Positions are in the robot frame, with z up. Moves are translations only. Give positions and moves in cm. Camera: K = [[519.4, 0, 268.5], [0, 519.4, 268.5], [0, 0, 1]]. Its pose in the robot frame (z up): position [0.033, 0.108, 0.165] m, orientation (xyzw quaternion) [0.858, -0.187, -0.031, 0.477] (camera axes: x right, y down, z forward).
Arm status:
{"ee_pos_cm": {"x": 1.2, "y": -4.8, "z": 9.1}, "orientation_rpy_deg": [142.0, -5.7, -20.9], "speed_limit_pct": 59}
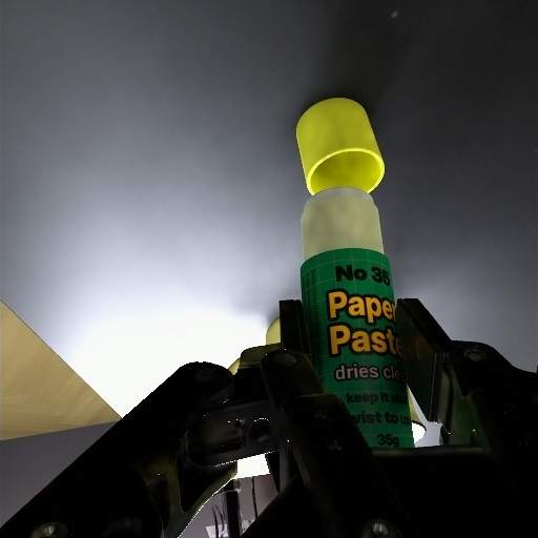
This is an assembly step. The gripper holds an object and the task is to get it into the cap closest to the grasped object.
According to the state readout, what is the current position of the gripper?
{"x": 1.2, "y": -4.8, "z": 9.1}
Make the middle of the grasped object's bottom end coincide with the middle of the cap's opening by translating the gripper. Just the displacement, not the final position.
{"x": 0.5, "y": -0.9, "z": -1.9}
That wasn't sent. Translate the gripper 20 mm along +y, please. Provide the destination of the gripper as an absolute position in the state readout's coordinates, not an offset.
{"x": 1.2, "y": -2.8, "z": 9.1}
